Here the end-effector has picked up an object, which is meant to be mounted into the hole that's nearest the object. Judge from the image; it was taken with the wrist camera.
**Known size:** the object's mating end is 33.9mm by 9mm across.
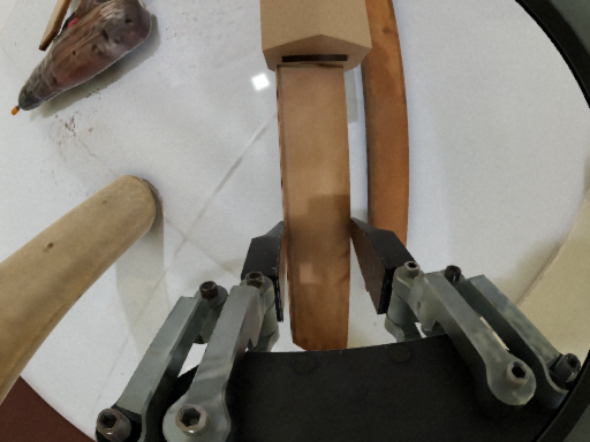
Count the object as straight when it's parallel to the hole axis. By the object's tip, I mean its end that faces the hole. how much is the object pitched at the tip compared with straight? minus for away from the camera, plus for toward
-3°
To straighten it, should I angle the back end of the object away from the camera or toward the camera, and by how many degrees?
Away from the camera, 3 degrees
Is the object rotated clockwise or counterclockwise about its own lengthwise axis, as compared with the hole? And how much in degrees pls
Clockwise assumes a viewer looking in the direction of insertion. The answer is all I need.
clockwise, 9 degrees
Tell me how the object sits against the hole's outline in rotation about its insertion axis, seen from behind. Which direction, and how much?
Clockwise, 9 degrees
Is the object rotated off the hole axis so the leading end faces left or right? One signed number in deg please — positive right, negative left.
0
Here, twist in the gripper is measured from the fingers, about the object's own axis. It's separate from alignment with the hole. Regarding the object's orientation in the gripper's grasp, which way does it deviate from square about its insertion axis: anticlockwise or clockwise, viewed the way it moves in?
Clockwise
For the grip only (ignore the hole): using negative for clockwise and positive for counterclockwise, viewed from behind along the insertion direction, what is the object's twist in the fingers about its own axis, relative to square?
-9°
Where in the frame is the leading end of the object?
(309, 65)
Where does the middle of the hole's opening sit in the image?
(315, 57)
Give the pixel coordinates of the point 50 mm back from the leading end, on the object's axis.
(314, 160)
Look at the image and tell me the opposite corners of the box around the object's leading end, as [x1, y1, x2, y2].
[275, 62, 343, 70]
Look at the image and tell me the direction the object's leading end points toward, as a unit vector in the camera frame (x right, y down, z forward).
[-0.05, -0.98, -0.21]
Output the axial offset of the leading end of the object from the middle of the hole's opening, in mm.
5 mm
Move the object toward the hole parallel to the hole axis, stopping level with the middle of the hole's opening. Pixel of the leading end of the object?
(308, 57)
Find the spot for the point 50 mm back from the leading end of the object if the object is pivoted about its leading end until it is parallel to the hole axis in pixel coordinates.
(315, 159)
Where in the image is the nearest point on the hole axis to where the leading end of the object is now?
(316, 65)
